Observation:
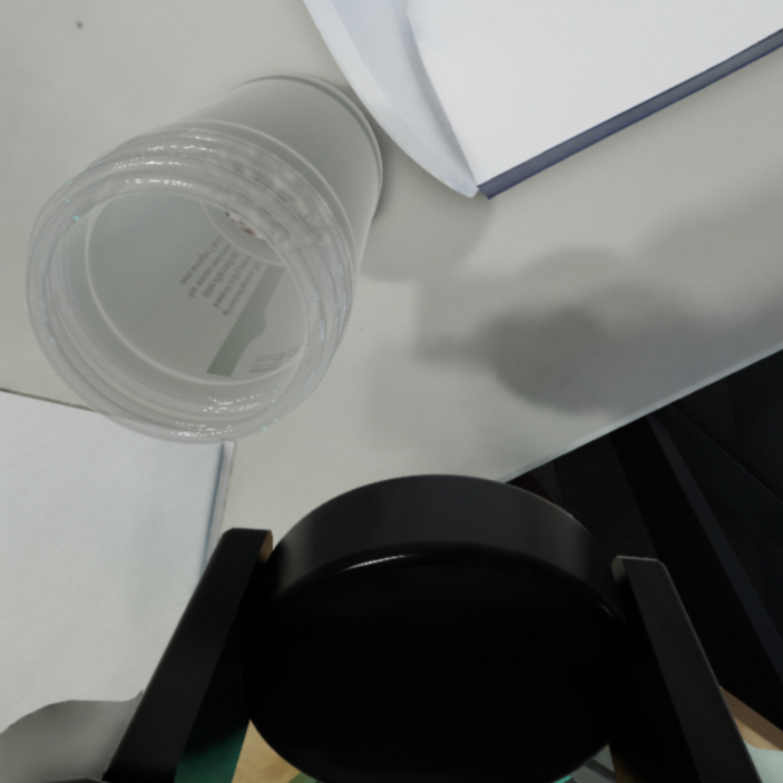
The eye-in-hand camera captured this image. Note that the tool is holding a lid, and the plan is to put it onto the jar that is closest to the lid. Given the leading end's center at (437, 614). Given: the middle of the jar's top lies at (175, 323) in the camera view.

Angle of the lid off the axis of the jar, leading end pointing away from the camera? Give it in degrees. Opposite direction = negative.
-1

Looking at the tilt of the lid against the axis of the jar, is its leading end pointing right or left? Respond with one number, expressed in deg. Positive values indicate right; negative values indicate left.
0

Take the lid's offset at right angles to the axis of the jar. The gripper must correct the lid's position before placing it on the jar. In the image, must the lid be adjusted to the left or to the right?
To the left

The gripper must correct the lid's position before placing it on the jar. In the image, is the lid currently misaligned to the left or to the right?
To the right

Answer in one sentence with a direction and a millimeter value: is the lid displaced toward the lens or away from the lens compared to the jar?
It is displaced 23.4 mm away from the lens.

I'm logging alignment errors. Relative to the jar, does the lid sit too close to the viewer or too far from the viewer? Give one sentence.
It sits too far from the viewer.
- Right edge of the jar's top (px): (323, 361)
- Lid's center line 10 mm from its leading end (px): (437, 677)
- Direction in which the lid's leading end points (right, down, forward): [0.00, -0.49, 0.87]
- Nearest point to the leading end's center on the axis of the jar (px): (118, 398)
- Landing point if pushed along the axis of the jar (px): (435, 516)
